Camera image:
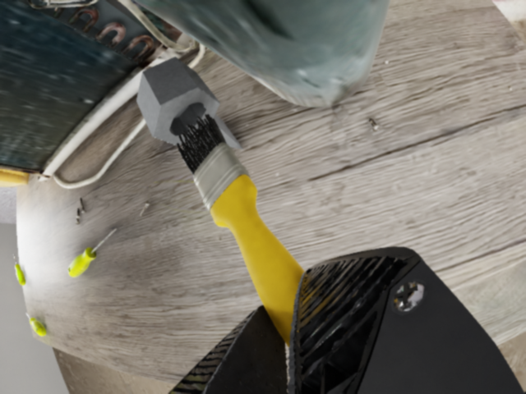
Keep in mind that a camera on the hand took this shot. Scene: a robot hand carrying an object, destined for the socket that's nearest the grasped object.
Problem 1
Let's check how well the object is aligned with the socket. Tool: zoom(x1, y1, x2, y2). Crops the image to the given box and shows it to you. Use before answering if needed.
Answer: zoom(90, 30, 350, 290)
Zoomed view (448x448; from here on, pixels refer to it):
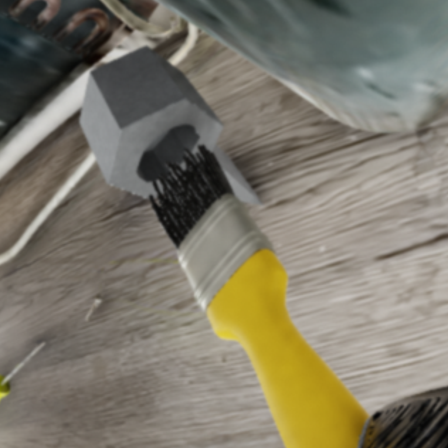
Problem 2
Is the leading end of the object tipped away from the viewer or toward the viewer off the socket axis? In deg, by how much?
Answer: 18° away
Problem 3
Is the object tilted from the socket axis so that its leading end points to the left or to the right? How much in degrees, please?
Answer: 2° right
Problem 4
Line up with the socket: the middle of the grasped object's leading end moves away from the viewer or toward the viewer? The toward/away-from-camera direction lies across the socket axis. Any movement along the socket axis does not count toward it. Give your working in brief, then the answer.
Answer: Leading end at (180, 178), socket at (166, 153)
Gap along the axis ≈ 17.8 mm
Pushed straight in, it lands at (161, 147)
Its miss has a component of 8.0 px toward the viewer
Scale that way ≈ 1.72 px/mm
Offset = 8.0 / 1.72 = 4.7 mm
Answer: Away
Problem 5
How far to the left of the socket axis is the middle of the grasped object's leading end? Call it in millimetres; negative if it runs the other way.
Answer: 0.3
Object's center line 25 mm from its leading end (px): (201, 217)
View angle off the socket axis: 48°
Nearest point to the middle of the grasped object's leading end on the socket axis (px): (185, 184)
